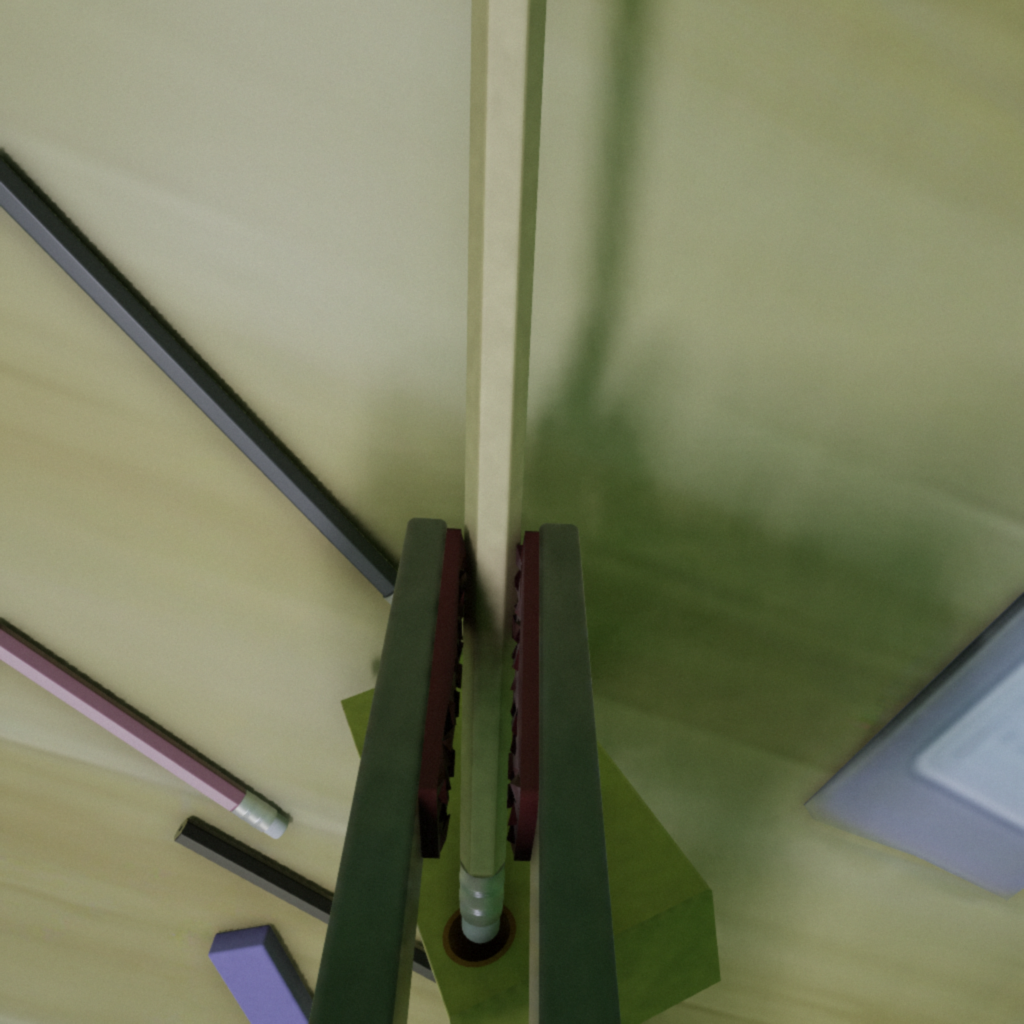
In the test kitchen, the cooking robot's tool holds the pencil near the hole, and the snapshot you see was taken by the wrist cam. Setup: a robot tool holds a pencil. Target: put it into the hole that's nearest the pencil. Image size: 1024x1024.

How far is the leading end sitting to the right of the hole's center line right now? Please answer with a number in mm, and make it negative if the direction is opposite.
0.4

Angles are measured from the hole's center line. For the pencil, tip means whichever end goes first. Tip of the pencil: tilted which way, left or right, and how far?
12° to the left

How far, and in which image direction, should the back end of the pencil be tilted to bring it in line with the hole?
12° to the left

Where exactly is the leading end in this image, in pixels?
[480, 928]

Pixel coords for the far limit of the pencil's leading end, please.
[476, 912]

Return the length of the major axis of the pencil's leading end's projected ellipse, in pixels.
38

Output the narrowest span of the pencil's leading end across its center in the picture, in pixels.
33

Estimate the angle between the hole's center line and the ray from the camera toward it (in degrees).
38

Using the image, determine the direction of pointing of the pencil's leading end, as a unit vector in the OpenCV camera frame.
[-0.04, 0.89, 0.45]

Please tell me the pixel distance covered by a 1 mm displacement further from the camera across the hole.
4.7

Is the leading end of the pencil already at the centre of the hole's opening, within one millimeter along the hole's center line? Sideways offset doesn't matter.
yes

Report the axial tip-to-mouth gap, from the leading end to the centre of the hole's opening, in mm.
0.7

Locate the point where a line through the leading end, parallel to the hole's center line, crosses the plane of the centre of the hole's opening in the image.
[481, 931]

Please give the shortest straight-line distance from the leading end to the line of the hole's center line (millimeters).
0.4
